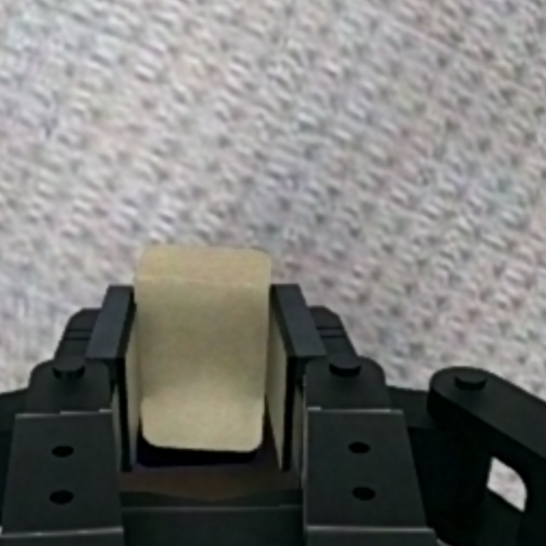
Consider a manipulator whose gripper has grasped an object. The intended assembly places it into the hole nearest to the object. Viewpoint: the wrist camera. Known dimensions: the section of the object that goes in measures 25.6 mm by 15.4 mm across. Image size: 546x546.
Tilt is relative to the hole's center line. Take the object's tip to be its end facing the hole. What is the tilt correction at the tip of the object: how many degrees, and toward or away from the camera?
2° away from the camera
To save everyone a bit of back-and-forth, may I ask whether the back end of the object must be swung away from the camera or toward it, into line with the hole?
Toward
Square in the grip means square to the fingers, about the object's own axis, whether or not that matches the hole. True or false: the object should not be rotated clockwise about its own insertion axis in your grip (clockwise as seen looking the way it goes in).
True
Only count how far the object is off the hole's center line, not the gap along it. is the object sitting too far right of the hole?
yes
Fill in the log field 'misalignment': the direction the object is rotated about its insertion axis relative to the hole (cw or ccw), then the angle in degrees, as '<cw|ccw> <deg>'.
cw 8
